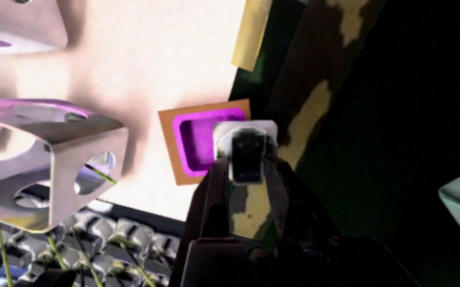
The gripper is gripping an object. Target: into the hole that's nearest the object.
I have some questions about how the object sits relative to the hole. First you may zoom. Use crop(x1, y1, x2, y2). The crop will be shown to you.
crop(160, 67, 380, 287)
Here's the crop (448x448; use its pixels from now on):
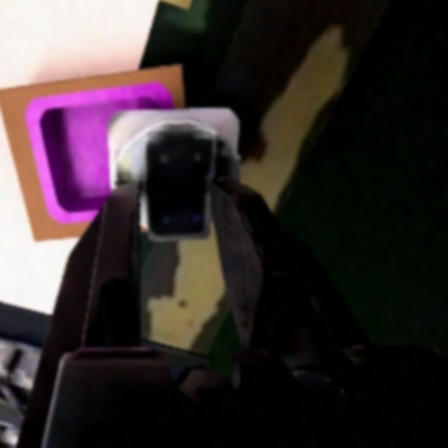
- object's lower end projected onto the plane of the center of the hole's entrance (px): (171, 161)
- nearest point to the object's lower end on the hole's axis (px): (103, 162)
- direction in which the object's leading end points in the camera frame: [-0.01, -0.30, 0.96]
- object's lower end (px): (172, 166)
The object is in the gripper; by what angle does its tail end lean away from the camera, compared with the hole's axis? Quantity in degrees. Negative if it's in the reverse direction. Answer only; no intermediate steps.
0.2
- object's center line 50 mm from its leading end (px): (191, 230)
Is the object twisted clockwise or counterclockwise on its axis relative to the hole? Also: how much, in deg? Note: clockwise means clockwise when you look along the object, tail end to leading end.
clockwise, 6.2 degrees
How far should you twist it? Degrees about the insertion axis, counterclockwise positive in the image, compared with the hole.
+6.2
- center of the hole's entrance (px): (106, 158)
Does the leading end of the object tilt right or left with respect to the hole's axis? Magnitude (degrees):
left, 3.3 degrees
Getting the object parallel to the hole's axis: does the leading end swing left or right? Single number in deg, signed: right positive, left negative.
3.3
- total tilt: 3.3 degrees
